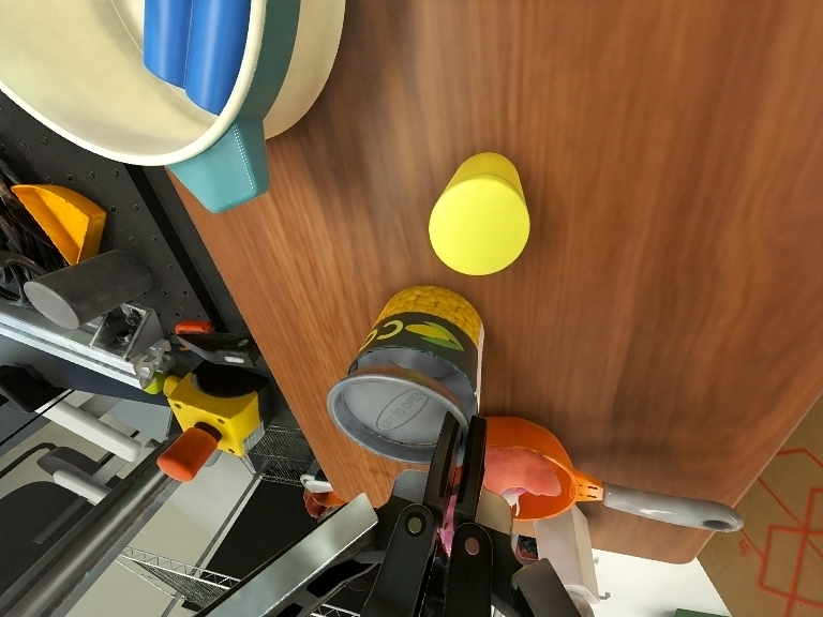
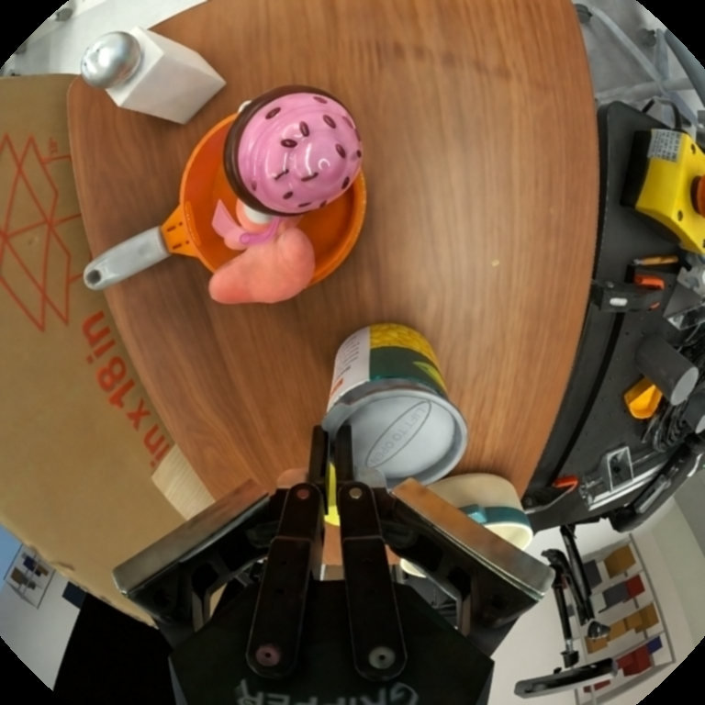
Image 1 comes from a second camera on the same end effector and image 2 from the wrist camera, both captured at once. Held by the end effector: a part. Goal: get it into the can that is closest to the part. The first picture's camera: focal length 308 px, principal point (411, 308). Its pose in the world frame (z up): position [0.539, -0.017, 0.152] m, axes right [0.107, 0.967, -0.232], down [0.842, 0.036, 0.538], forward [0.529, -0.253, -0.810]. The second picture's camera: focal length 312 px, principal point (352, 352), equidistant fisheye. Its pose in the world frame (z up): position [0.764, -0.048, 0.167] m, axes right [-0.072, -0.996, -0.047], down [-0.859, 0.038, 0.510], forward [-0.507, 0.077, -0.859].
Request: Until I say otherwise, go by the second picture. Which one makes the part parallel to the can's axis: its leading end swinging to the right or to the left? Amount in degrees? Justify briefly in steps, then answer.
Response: Leading end at (396, 436)
10 mm back along its center line: (398, 450)
If it were straight, that would be at (397, 451)
The difference has a component of 0.4 px to the right
At about 2.17 px/mm, that's 0.4 / 2.17 = 0.2 mm
Its back end leans asin(0.2 / 10) = 1° that way, so its leading end points to the left
Final answer: right, 1 degree
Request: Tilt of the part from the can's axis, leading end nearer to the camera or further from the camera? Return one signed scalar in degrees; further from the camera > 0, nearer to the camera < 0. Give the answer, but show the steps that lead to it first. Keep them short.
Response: Leading end at (396, 436)
10 mm back along its center line: (398, 450)
If it were straight, that would be at (397, 451)
The difference has a component of 1.4 px nearer to the camera
At about 1.4 px/mm, that's 1.4 / 1.4 = 1.0 mm
Its back end leans asin(1.0 / 10) = 6° that way, so its leading end points further from the camera
Final answer: 6
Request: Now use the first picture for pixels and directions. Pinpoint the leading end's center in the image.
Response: (401, 408)
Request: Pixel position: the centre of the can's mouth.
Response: (409, 398)
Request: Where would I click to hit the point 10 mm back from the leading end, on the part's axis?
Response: (395, 427)
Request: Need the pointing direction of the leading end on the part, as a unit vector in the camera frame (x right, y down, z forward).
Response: [0.23, -0.62, 0.75]
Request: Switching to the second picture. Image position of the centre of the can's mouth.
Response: (390, 428)
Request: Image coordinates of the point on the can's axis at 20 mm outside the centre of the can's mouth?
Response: (392, 459)
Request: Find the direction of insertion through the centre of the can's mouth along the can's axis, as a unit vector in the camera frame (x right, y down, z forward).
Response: [0.05, -0.51, 0.86]
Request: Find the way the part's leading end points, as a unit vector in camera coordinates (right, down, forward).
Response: [0.04, -0.42, 0.91]
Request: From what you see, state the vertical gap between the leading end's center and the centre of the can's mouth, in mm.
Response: 5.9 mm
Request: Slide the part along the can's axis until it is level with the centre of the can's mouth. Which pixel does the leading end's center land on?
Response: (395, 427)
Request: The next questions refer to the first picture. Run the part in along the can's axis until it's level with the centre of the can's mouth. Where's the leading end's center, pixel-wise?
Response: (404, 398)
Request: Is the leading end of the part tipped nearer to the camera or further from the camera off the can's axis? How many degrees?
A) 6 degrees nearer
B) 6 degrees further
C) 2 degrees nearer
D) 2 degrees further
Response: A
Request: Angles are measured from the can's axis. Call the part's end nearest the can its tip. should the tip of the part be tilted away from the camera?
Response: yes
